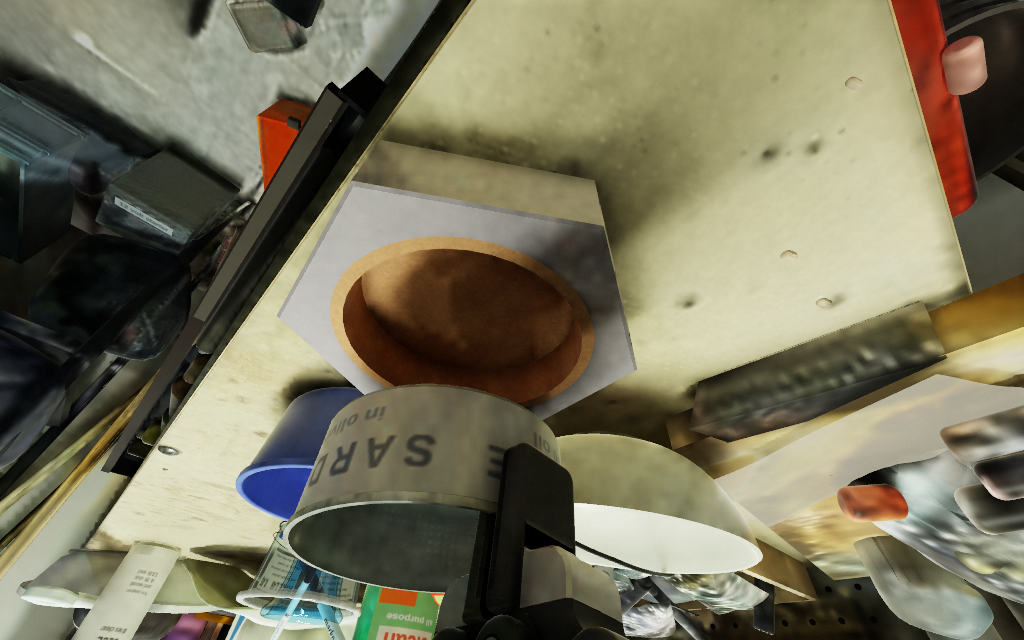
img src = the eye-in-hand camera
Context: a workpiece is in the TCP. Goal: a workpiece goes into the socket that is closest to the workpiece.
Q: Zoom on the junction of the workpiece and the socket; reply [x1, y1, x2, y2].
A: [170, 80, 730, 640]
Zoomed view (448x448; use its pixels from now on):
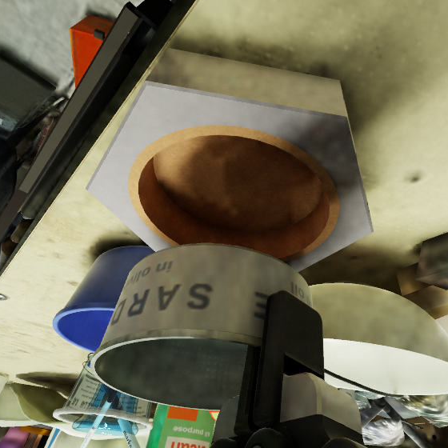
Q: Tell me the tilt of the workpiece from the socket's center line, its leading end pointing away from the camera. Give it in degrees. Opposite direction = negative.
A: 3
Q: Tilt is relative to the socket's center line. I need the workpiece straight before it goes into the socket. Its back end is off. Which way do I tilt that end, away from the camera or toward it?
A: Away from the camera.
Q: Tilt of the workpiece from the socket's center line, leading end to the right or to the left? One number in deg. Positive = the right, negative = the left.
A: -1
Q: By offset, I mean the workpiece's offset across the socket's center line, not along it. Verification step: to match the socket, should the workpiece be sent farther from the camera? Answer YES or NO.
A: NO
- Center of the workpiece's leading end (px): (221, 296)
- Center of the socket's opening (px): (234, 212)
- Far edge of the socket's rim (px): (226, 260)
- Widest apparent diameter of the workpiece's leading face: 182 px
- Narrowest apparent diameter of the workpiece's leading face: 90 px
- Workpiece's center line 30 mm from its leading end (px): (210, 368)
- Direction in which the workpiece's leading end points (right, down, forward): [0.02, -0.68, 0.73]
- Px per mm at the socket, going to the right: 2.3
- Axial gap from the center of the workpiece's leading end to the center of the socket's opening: 25.7 mm
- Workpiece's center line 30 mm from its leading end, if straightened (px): (208, 369)
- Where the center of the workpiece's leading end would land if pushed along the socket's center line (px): (230, 248)
